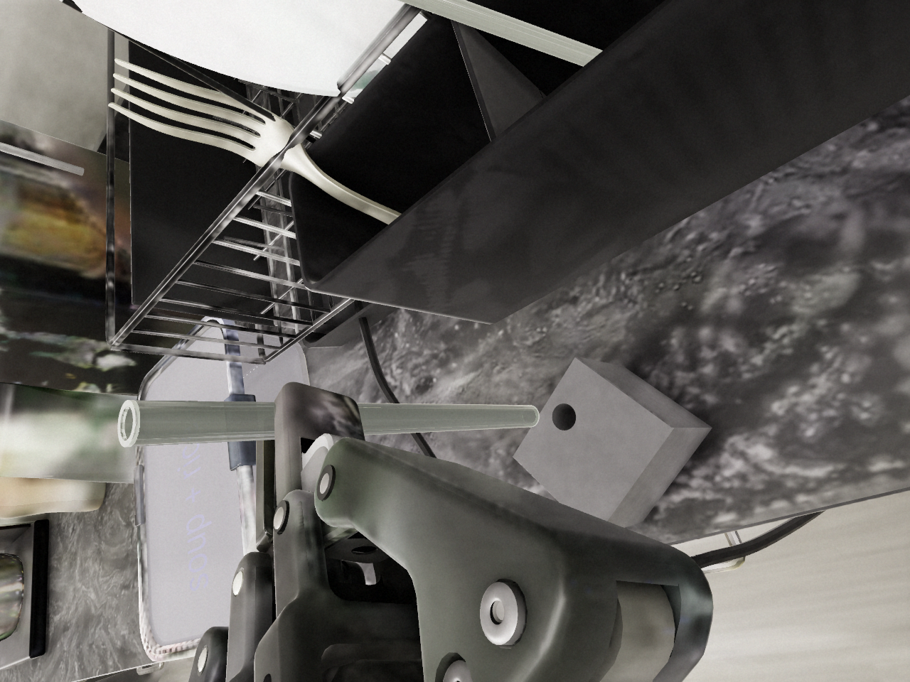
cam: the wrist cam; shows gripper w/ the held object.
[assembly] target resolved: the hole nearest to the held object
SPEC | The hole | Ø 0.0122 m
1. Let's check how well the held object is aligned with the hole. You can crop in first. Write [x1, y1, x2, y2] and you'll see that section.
[450, 320, 600, 470]
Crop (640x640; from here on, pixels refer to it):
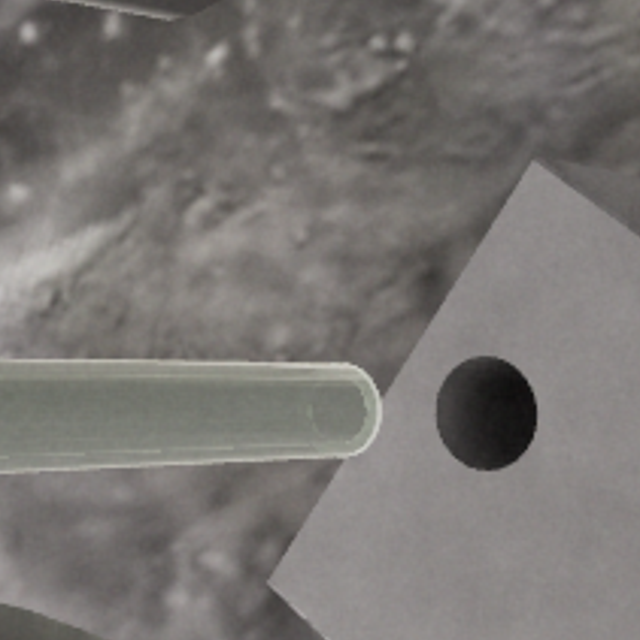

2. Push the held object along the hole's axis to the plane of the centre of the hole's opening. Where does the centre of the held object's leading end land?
(420, 411)

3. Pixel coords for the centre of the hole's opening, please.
(485, 413)

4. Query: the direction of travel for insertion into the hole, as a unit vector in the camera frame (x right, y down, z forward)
[0.65, 0.12, 0.75]

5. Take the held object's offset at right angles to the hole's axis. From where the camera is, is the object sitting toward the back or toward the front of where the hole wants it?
back

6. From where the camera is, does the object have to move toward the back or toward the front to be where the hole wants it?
front

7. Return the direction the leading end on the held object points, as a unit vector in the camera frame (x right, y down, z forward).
[0.64, 0.10, 0.76]

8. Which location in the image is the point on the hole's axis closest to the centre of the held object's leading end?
(408, 410)

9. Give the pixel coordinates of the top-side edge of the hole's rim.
(485, 355)

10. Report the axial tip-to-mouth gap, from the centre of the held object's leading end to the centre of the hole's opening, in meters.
0.0159

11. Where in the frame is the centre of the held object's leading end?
(340, 409)

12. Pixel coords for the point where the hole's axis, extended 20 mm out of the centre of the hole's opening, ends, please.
(386, 410)

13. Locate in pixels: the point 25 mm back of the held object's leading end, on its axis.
(202, 412)

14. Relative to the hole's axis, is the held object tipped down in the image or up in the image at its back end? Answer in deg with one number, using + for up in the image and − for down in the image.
-1

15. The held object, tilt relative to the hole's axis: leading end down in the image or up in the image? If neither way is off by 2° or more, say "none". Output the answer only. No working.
none

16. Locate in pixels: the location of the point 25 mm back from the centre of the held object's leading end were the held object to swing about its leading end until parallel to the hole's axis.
(198, 405)

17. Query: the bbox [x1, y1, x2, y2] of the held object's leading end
[300, 362, 381, 456]
